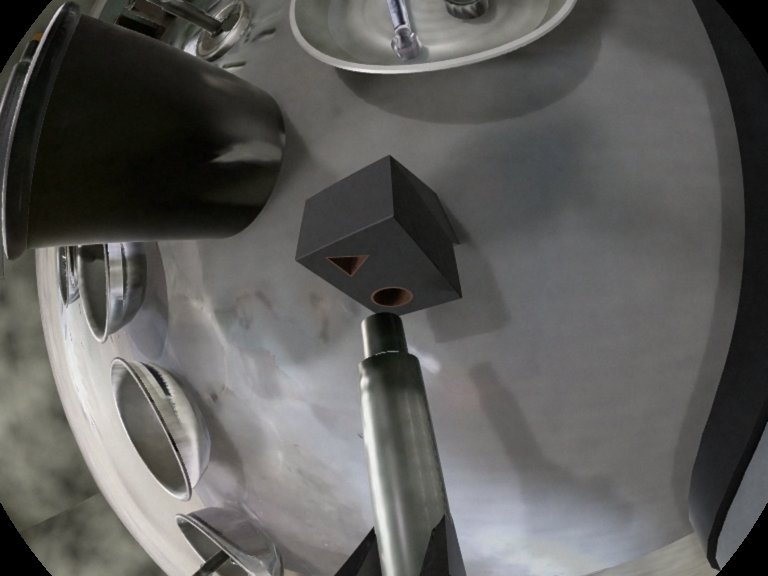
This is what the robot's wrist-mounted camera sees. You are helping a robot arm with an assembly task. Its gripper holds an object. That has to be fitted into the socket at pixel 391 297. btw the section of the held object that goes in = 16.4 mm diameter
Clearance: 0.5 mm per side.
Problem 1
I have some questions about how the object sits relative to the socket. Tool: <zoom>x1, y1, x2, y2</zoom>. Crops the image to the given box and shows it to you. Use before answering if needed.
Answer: <zoom>200, 266, 510, 576</zoom>
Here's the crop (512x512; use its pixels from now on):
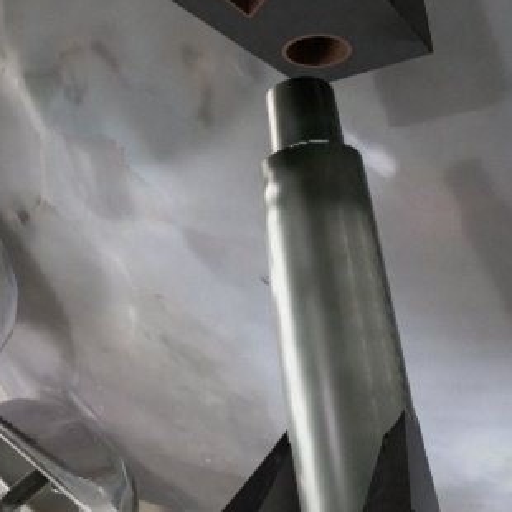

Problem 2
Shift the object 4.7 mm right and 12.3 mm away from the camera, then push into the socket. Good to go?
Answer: No. Tilt the object's rear end 6° left and 11° away from the camera, pivoting on its leading end. Then make that move, and guide it straight in.
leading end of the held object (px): (300, 97)
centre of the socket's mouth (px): (316, 51)
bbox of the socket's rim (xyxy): [285, 36, 348, 66]
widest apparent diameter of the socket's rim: 62 px
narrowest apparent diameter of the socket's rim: 30 px
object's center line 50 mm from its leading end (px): (332, 305)
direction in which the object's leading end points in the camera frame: [-0.13, -0.74, 0.66]
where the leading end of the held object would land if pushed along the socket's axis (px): (298, 30)
